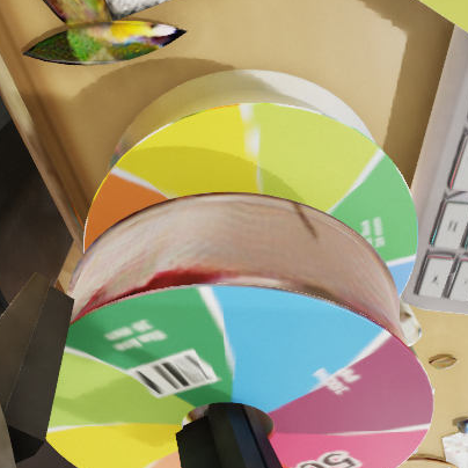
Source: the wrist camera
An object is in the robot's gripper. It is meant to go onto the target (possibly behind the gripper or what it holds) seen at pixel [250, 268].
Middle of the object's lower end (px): (231, 328)
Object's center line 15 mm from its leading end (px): (230, 362)
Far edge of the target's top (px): (257, 377)
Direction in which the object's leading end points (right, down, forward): [0.04, -0.64, 0.77]
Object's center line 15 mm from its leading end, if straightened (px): (232, 360)
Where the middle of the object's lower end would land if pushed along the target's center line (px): (229, 289)

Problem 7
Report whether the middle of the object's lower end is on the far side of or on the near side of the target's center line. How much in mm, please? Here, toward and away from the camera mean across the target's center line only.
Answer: Far side, 9.8 mm

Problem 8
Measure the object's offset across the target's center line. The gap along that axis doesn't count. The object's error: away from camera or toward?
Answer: Away from the camera.

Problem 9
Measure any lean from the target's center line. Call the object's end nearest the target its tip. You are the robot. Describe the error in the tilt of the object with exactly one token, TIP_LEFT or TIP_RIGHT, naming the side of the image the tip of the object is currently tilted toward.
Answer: TIP_RIGHT

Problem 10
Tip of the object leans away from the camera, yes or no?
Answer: No

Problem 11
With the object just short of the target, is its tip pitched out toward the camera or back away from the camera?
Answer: Out toward the camera

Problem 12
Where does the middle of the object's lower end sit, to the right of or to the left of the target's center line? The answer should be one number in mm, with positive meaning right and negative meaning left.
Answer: -9.2

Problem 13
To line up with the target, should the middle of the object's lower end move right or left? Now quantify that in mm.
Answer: Right, 9.2 mm
